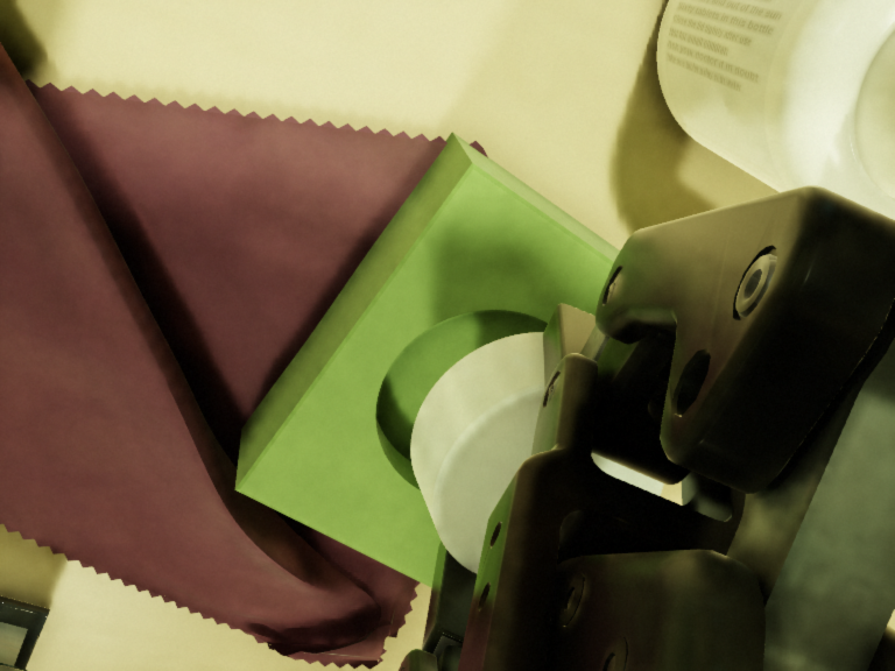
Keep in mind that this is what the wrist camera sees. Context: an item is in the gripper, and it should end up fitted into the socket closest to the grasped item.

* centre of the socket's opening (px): [486, 411]
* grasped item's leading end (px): [522, 434]
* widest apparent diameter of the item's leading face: 229 px
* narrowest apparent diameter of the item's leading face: 182 px
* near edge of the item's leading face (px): [488, 342]
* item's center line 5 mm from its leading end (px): [530, 448]
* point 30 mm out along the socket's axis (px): [513, 487]
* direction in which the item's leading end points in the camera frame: [-0.25, -0.44, 0.86]

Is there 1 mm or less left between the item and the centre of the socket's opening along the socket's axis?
no
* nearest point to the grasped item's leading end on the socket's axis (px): [506, 468]
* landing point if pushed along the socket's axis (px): [499, 379]

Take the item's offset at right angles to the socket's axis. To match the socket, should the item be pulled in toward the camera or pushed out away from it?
Pushed out

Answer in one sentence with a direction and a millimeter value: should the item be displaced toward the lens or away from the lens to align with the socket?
It should be displaced 6.2 mm away from the lens.

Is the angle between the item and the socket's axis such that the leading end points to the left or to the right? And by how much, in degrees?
left, 5°

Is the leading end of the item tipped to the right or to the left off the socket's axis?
left

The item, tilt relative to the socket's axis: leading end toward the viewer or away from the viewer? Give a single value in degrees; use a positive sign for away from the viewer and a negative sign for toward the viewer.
-5

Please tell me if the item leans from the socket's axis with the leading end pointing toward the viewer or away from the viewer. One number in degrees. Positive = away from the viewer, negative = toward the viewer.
-5
